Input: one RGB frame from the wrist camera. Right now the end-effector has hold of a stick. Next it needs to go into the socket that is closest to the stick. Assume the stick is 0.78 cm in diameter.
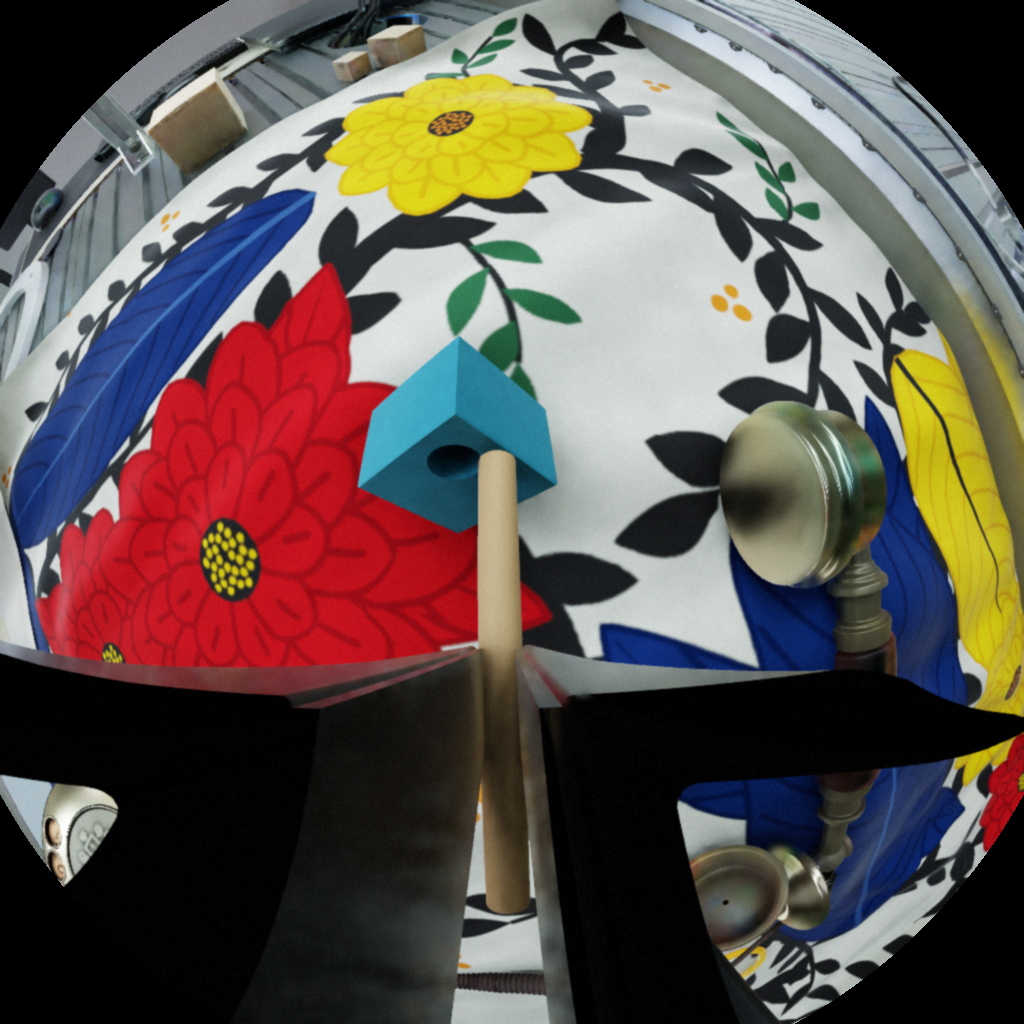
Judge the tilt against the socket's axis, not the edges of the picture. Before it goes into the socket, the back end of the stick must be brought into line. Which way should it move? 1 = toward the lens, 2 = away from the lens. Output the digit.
1
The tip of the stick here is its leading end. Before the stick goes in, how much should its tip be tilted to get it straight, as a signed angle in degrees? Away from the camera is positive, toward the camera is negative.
+6°
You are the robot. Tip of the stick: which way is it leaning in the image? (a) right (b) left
a
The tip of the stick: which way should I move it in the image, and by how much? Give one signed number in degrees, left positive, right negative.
2°
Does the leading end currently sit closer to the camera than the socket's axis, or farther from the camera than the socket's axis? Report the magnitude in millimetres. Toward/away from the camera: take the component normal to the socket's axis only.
closer, 3.5 mm
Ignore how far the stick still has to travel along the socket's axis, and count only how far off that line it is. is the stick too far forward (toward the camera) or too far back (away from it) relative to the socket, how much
too far forward, 3.5 mm
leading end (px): (497, 458)
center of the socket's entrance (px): (454, 463)
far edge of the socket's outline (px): (456, 479)
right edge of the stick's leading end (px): (515, 459)
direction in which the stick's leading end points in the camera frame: [-0.03, -0.91, 0.42]
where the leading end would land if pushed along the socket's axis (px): (496, 452)
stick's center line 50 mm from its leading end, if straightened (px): (512, 710)
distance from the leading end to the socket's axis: 9.8 mm
